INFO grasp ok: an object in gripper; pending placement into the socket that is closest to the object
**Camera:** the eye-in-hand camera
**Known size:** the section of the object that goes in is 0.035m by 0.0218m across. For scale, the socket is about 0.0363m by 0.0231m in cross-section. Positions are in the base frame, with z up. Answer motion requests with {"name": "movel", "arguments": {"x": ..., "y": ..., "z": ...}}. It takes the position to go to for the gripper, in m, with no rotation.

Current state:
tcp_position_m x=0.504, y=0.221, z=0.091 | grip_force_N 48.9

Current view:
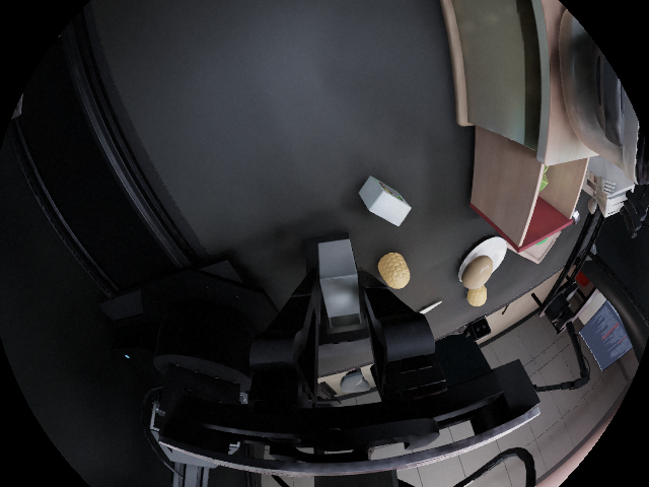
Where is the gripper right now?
x=0.504, y=0.221, z=0.091
